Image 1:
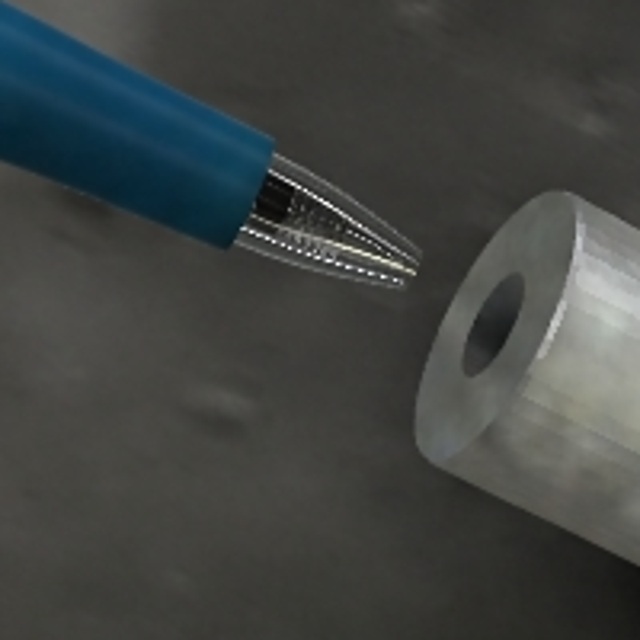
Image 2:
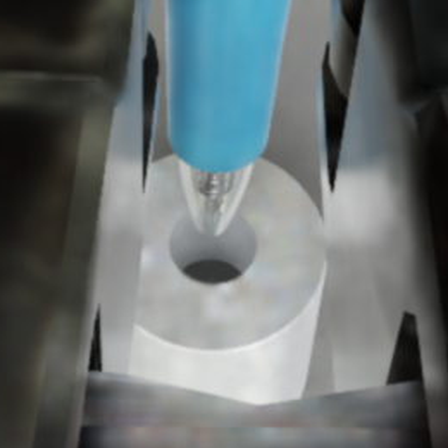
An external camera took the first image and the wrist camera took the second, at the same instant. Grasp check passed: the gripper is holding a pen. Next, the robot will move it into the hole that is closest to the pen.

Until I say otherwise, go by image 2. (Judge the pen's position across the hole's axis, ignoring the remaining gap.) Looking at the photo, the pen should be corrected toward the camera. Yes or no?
No

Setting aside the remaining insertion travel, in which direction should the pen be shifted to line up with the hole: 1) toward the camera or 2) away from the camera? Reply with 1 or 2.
2

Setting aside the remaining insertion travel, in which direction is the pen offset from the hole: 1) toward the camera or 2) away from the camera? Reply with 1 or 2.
1

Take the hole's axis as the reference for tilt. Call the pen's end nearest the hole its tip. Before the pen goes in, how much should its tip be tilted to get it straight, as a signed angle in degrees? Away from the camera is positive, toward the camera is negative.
+6.6°

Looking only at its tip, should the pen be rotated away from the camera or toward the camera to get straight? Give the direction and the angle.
Away from the camera, 6.6°

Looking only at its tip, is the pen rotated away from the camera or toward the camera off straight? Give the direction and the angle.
Toward the camera, 6.6°
